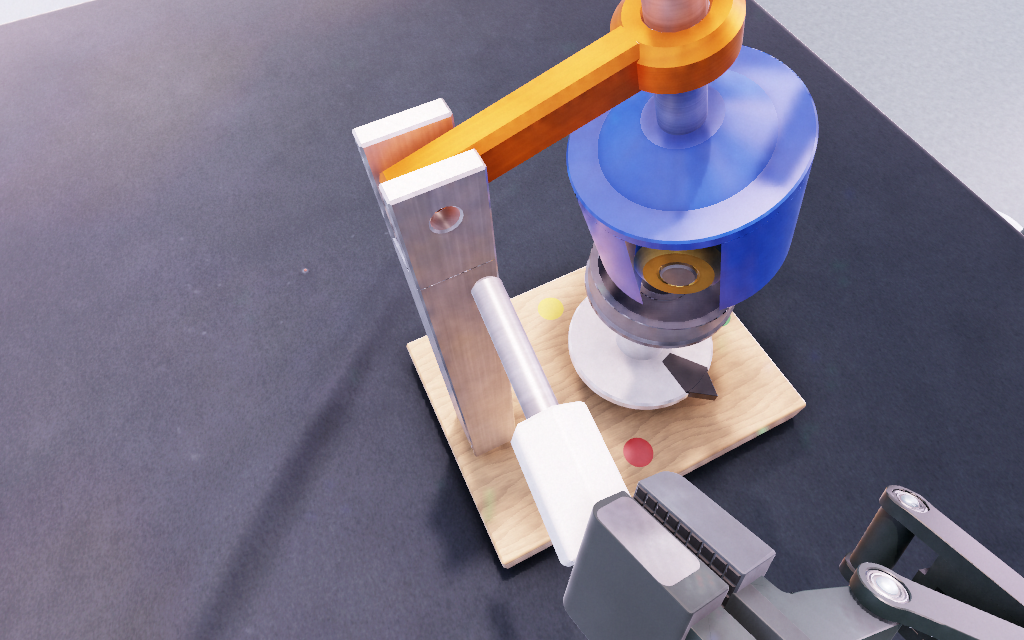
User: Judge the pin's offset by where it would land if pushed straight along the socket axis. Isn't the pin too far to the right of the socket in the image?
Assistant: Yes
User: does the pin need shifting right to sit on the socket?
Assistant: no
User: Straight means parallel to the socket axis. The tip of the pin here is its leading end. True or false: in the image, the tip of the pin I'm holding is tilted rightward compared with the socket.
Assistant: True
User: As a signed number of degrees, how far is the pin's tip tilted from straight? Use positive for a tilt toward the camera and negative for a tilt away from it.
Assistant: +4°
